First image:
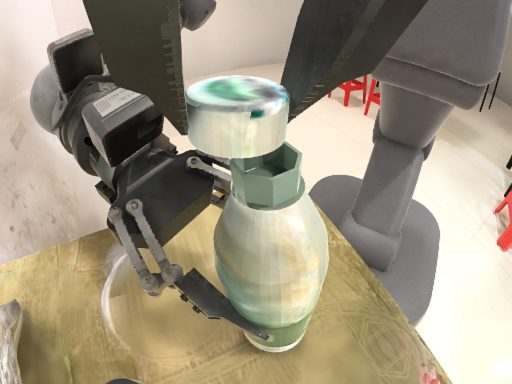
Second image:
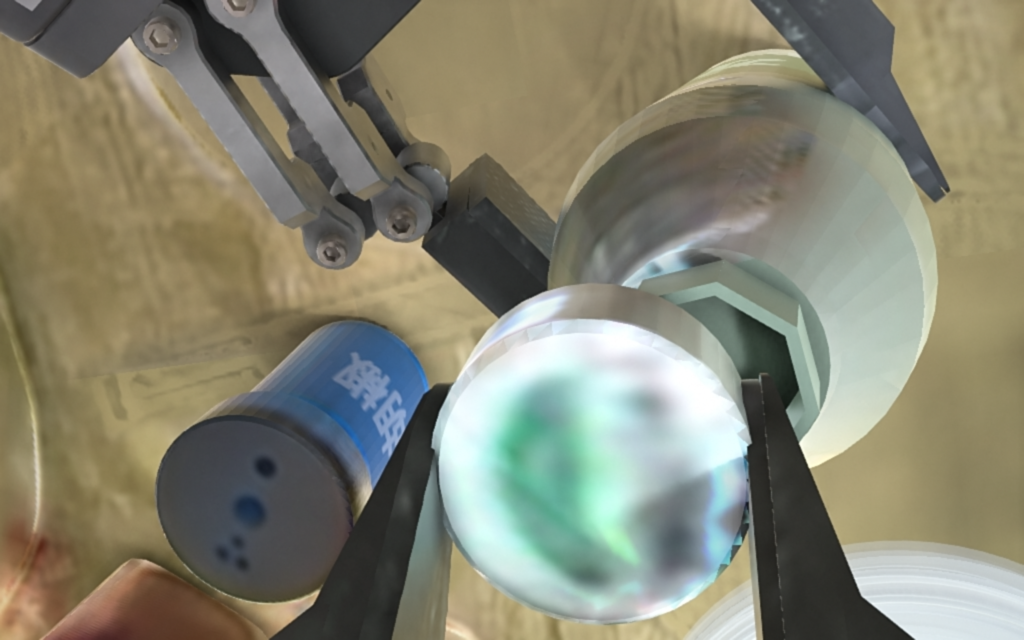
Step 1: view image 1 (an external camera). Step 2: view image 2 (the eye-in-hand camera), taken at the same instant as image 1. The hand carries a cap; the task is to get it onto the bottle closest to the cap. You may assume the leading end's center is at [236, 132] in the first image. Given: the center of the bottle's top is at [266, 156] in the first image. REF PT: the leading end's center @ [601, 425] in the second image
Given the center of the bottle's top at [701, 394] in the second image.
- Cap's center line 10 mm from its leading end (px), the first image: [236, 102]
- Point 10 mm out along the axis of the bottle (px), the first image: [265, 131]
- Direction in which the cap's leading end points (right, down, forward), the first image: [-0.04, 0.74, 0.67]
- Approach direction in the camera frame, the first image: [0.06, 0.74, 0.67]
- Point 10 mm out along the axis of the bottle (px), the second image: [692, 425]
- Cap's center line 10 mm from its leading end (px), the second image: [594, 463]
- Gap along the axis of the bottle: 11.2 mm
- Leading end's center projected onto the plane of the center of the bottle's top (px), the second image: [617, 390]
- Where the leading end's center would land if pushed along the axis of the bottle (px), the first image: [240, 161]

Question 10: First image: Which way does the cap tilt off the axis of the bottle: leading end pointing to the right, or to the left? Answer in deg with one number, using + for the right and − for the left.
-6

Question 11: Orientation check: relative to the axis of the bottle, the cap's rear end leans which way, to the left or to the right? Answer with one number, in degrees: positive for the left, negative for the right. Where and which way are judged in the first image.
-6

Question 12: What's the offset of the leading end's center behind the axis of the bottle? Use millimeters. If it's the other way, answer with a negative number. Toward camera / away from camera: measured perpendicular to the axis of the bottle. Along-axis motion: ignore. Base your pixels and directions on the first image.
-1.6

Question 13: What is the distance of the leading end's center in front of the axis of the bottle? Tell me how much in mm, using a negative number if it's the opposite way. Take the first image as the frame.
1.6

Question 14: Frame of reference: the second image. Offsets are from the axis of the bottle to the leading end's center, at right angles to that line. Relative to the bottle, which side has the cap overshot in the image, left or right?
Left
